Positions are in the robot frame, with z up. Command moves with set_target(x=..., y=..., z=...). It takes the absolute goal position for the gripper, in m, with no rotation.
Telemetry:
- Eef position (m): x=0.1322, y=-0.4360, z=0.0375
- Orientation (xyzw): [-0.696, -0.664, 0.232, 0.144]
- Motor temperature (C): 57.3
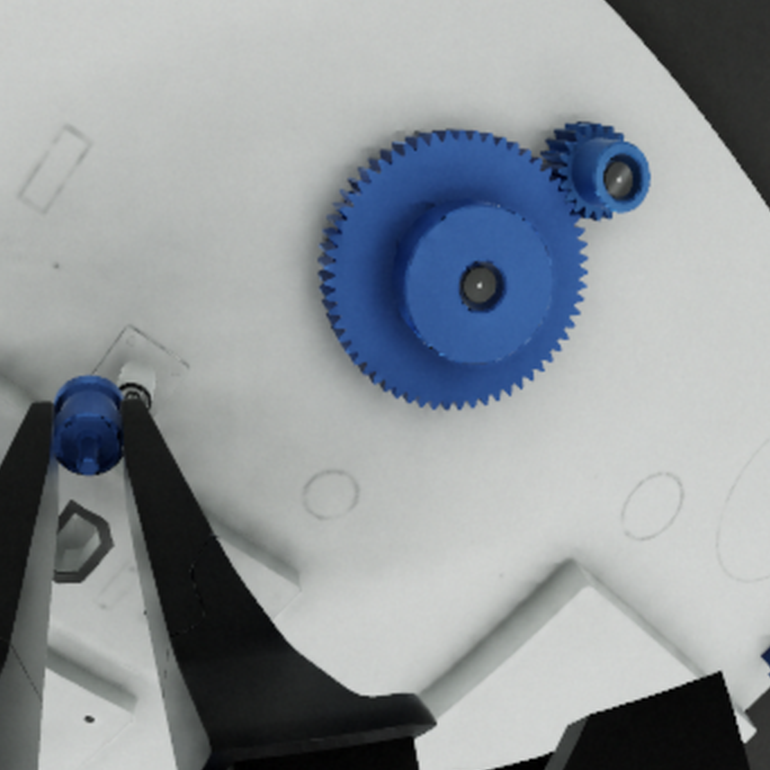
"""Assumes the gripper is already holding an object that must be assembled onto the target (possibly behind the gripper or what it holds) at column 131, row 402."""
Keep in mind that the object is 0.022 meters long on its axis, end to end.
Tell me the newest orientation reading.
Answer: [-0.696, -0.664, 0.232, 0.144]
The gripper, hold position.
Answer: set_target(x=0.1322, y=-0.4360, z=0.0375)
